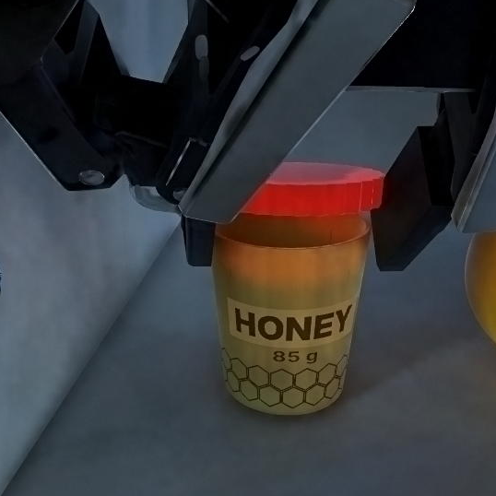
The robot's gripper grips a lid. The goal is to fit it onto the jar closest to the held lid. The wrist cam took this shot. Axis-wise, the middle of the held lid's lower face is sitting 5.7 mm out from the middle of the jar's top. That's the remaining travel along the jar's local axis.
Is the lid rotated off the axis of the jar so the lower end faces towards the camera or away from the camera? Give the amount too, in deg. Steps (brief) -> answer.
If it were straight, the lid would be seen about 74° from end-on
It's seen about 80° from end-on
Its tail end leans 80 - 74 = 6° away from the camera, so its lower end points towards the camera
Answer: 6° towards
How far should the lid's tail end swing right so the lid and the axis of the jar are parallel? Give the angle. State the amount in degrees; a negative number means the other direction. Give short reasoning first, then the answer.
Lower end at (289, 199)
10 mm back along its center line: (291, 163)
If it were straight, that would be at (290, 164)
The difference has a component of 0.7 px right
At about 3.69 px/mm, that's 0.7 / 3.69 = 0.2 mm
Its tail end leans asin(0.2 / 10) = 1° that way, so its lower end points left
Answer: -1
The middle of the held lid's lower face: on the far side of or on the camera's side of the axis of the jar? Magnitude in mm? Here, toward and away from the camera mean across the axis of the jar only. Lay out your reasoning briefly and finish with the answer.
Lower end at (289, 199), jar at (287, 221)
Gap along the axis ≈ 5.7 mm
Pushed straight on, it lands at (288, 218)
Its miss has a component of 3.1 px away from the camera
Scale that way ≈ 1.06 px/mm
Offset = 3.1 / 1.06 = 2.9 mm
Answer: 2.9 mm to the far side
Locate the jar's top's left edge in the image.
(207, 221)
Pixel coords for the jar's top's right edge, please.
(371, 222)
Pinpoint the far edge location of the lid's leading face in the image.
(289, 186)
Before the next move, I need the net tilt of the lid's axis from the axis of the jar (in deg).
6
